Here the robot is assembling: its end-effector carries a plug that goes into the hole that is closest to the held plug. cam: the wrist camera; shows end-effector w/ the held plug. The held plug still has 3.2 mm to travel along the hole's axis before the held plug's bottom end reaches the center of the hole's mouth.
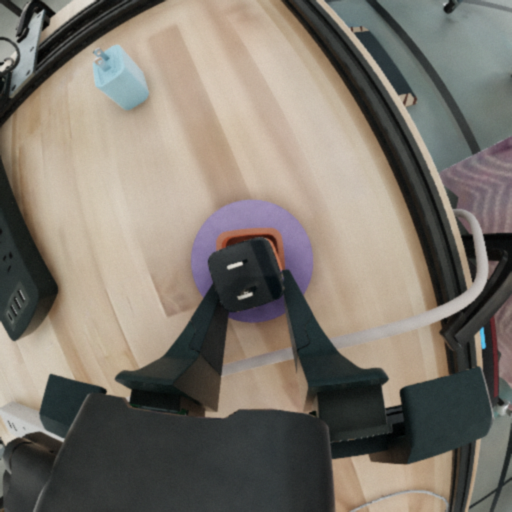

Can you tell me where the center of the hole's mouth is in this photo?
(250, 261)
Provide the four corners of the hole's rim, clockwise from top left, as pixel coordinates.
(220, 236), (276, 231), (280, 287), (224, 291)
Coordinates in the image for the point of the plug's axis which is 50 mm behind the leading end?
(241, 279)
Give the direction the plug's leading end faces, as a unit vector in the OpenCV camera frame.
[0.10, -0.05, 0.99]
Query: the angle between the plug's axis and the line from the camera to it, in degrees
8°
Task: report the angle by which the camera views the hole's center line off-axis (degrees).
8°
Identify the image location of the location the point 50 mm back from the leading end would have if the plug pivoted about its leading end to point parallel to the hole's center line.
(240, 277)
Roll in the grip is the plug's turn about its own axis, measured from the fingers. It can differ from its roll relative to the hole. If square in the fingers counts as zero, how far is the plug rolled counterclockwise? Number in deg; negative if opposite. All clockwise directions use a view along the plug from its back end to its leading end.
13
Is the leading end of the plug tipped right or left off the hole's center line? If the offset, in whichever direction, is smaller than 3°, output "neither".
neither
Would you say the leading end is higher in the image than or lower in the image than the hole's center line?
lower
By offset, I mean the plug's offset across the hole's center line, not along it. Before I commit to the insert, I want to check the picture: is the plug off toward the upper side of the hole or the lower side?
It's off toward the lower side in the picture.
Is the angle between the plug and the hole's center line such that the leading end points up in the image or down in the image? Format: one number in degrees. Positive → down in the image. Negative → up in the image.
-1
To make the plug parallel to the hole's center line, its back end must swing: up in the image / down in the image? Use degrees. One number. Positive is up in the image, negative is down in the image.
1
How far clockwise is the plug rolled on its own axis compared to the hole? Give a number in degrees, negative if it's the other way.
-14
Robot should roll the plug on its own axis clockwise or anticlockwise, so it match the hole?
clockwise
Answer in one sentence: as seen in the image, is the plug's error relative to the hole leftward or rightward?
Its error is rightward.
